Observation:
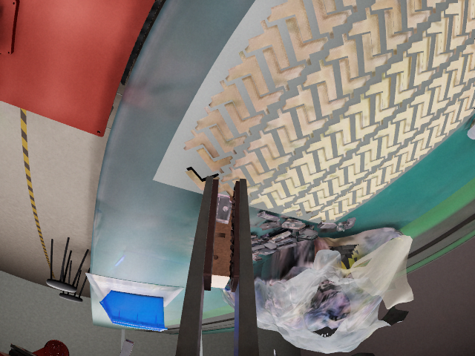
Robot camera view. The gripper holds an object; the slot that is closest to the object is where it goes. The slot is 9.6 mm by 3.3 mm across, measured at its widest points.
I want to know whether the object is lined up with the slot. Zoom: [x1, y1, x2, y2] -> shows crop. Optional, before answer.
[160, 170, 260, 270]
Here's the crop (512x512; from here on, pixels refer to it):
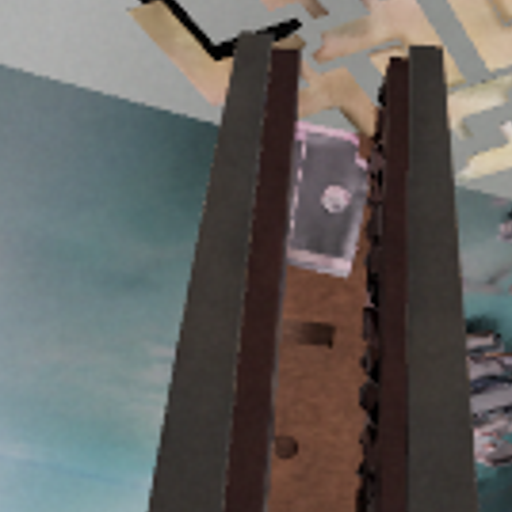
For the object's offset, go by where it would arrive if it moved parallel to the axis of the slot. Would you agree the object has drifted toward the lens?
No
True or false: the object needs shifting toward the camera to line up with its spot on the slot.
True
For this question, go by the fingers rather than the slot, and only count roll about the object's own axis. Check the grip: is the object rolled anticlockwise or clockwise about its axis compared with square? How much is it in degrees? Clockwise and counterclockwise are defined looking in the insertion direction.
clockwise, 8°
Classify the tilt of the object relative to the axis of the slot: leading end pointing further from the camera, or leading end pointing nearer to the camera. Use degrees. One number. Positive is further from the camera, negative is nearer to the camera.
-11
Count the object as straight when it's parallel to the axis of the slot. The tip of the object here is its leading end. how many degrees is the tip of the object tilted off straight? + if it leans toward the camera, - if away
+11°
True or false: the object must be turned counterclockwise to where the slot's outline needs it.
True
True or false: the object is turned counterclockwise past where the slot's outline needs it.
False
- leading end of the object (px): (314, 262)
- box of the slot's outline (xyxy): [258, 315, 335, 347]
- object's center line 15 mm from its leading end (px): (329, 176)
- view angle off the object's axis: 40°
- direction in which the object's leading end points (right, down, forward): [-0.16, 0.76, 0.63]
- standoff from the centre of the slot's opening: 15.2 mm
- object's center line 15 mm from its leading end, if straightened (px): (328, 196)
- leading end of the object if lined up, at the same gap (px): (309, 276)
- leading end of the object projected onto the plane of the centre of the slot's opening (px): (301, 317)
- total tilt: 11°
